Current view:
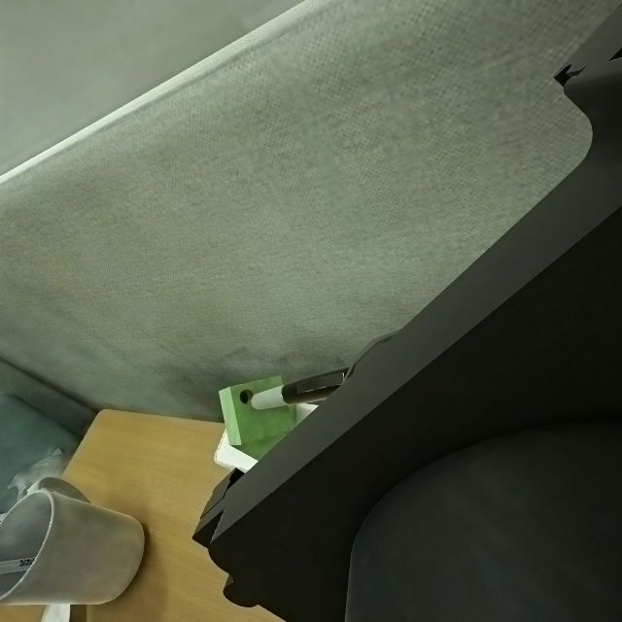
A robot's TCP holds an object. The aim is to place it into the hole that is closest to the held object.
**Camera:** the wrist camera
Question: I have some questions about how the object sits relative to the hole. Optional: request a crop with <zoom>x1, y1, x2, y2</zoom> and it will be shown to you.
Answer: <zoom>220, 350, 320, 450</zoom>
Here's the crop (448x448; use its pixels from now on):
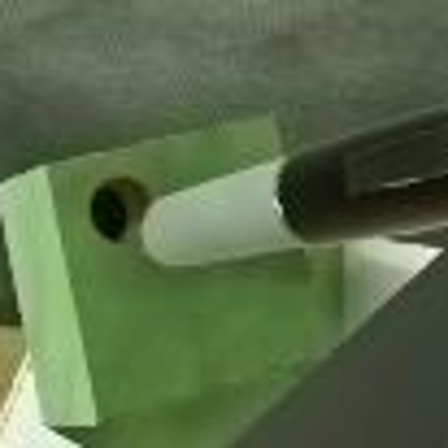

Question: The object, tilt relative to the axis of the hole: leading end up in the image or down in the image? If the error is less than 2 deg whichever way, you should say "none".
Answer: none

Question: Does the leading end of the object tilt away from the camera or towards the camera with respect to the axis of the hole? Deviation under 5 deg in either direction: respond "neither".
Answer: neither

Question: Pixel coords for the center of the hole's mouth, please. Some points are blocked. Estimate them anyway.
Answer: (121, 209)

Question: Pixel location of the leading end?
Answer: (131, 241)

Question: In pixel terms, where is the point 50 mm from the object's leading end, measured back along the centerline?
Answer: (260, 210)

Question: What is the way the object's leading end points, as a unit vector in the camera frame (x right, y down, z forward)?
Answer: [-0.48, 0.29, 0.83]

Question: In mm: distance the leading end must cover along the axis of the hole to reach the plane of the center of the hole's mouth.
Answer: 2.5 mm

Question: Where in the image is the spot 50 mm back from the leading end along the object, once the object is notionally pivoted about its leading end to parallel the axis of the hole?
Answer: (262, 206)

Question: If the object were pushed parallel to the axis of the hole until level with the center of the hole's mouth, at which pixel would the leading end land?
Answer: (125, 242)
